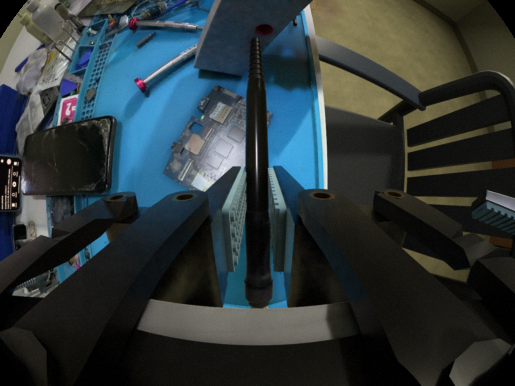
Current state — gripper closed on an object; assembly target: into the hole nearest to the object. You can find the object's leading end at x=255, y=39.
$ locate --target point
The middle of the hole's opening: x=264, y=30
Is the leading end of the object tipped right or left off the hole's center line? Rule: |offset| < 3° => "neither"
neither
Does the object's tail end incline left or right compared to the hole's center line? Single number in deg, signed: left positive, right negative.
-0.5
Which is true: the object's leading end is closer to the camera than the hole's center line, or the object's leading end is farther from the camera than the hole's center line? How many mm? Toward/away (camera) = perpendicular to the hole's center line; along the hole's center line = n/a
4 mm farther
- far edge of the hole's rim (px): x=264, y=35
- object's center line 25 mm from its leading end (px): x=255, y=67
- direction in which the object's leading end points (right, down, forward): [-0.01, -1.00, -0.01]
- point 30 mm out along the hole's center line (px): x=265, y=62
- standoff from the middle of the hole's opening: 6 mm
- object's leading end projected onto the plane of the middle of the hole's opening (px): x=255, y=33
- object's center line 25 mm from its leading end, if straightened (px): x=255, y=67
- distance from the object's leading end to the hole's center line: 7 mm
